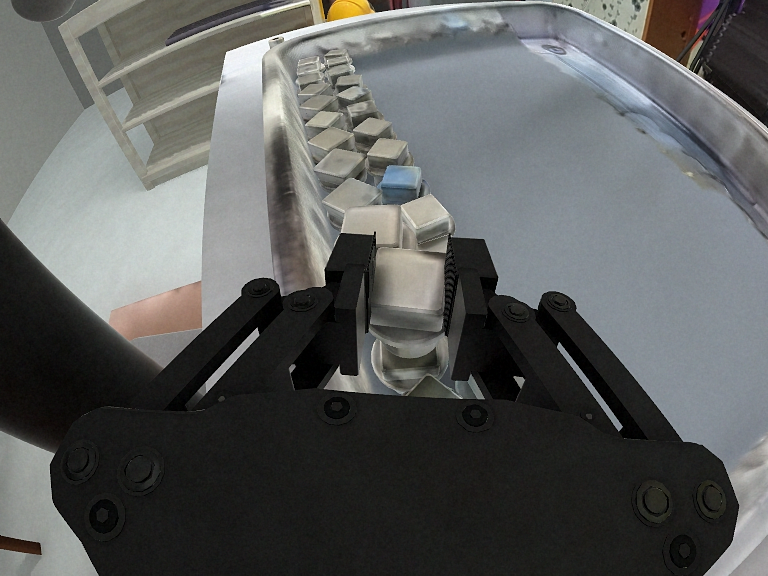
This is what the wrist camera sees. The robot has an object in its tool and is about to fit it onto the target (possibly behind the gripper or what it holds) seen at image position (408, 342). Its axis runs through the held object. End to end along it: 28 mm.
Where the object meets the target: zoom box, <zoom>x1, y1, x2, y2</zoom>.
<zoom>340, 260, 490, 410</zoom>
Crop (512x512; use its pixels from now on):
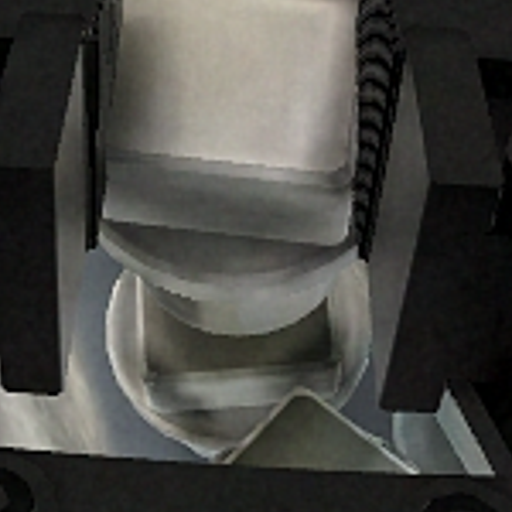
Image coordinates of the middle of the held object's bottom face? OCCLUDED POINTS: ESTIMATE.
(239, 243)
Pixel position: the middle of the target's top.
(234, 281)
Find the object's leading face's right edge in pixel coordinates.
(345, 234)
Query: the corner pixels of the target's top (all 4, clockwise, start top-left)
(134, 205), (321, 188), (342, 363), (140, 379)
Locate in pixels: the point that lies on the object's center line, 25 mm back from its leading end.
(235, 85)
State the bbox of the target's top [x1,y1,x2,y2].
[134, 188, 342, 379]
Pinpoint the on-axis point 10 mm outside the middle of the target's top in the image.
(229, 230)
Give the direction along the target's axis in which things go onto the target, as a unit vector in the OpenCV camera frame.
[0.10, 0.57, 0.82]
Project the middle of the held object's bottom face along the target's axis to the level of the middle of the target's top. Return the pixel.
(241, 260)
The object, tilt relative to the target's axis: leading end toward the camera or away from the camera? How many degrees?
0°
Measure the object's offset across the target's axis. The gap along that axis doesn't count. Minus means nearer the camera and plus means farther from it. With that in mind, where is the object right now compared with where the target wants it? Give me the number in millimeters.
+2.1 mm
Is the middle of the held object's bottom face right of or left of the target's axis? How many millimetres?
right, 0.8 mm
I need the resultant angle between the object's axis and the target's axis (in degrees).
2°
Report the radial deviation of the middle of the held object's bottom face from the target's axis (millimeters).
2.3 mm
